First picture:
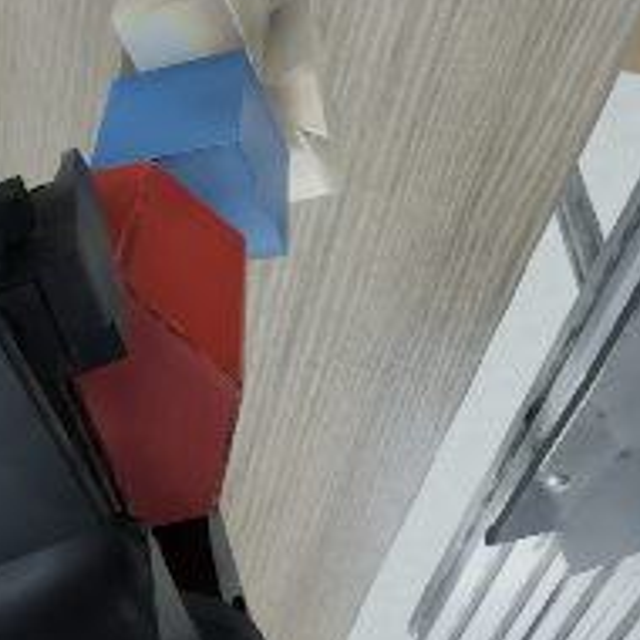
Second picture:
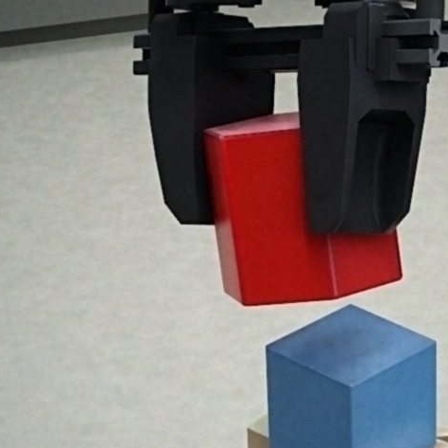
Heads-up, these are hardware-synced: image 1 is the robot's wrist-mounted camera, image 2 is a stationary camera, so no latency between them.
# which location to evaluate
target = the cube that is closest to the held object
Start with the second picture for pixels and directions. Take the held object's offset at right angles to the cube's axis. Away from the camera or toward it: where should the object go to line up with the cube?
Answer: Away from it

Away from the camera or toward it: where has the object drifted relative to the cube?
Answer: Toward it

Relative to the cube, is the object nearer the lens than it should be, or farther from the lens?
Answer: Nearer

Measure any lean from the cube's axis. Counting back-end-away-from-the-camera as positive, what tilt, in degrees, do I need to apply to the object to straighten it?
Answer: -17 degrees

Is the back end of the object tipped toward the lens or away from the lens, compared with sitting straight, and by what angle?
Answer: Away from the lens, 17°

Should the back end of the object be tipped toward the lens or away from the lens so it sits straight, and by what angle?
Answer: Toward the lens, 17°

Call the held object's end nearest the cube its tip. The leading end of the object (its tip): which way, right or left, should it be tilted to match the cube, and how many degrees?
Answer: Left, 6°

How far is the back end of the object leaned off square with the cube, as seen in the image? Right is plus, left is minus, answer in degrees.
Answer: -6°

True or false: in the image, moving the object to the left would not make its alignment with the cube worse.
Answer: False

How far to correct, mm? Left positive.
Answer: -9 mm

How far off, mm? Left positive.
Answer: 9 mm
